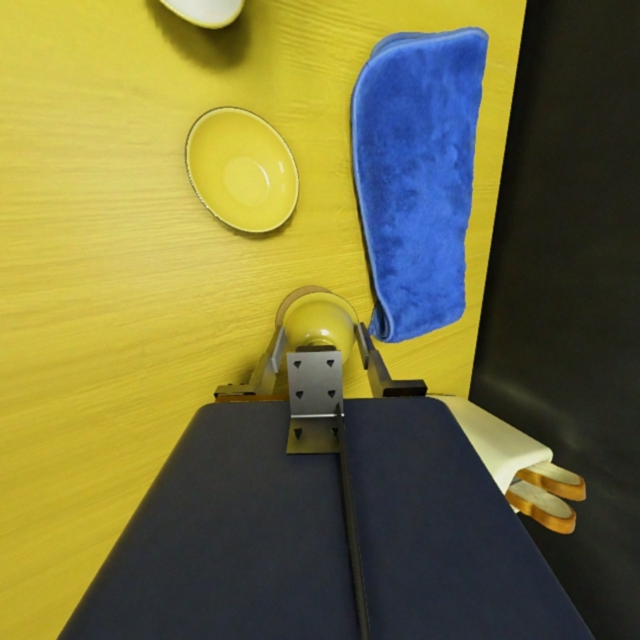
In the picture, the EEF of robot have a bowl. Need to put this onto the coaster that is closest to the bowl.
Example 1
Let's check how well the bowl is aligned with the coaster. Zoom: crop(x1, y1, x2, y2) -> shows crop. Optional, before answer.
crop(240, 240, 370, 370)
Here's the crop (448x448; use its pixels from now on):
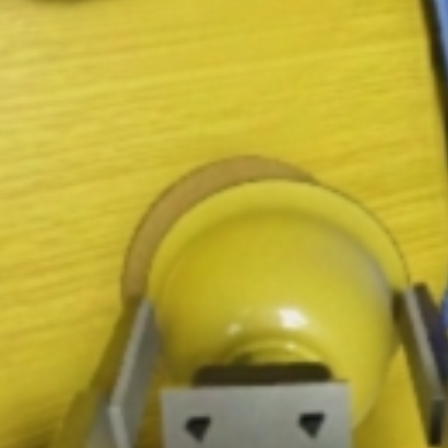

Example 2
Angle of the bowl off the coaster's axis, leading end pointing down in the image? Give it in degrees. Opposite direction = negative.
-7.7

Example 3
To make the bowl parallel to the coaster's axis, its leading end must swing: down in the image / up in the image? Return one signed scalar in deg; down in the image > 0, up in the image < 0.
7.7

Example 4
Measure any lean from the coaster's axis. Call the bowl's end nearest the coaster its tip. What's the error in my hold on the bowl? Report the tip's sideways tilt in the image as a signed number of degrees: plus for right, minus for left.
25.2°

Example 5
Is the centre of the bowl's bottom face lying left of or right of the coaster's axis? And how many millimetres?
0.8 mm left

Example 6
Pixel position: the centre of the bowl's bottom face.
[277, 305]

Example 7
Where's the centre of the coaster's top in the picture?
[249, 283]

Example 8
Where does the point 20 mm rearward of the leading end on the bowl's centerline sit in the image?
[276, 333]

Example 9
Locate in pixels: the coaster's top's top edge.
[247, 156]

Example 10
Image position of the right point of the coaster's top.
[358, 270]

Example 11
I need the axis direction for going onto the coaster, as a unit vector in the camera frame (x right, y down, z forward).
[-0.42, -0.25, 0.88]

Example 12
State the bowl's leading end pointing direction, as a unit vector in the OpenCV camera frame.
[0.02, -0.40, 0.92]

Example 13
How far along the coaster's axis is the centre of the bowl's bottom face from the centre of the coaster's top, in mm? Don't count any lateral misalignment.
Can't tell exactly at this size: about 24 to 50 mm. A closer look would settle it.

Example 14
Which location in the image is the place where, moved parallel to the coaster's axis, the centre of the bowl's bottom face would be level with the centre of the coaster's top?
[247, 285]

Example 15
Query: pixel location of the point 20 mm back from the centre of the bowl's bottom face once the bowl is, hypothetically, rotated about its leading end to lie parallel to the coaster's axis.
[303, 323]

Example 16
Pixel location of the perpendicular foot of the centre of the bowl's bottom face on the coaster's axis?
[279, 304]
